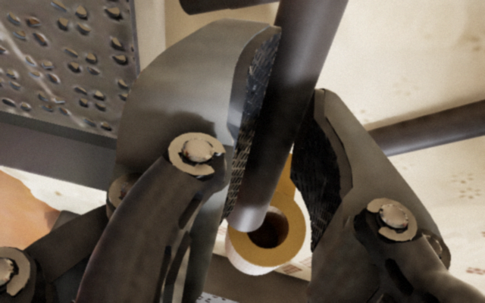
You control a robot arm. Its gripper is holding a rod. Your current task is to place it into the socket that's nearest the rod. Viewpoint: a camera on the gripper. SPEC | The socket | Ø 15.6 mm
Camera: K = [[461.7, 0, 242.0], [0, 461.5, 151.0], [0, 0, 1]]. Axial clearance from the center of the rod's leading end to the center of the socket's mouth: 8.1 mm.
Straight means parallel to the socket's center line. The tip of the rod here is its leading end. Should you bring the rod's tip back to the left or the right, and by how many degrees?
The right, 7°

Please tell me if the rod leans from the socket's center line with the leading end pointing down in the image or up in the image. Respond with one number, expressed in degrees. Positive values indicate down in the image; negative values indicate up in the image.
+22

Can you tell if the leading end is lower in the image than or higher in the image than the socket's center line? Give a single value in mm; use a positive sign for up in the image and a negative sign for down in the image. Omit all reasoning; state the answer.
+2.6

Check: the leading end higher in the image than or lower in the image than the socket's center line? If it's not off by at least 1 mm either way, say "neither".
higher
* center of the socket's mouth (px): [267, 226]
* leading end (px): [243, 215]
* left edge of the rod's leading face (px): [224, 213]
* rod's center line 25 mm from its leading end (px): [258, 171]
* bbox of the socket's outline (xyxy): [246, 205, 288, 248]
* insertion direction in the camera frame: [-0.06, 0.31, 0.95]
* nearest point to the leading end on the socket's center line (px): [270, 223]
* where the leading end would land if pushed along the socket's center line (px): [242, 219]
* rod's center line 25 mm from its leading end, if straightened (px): [249, 200]
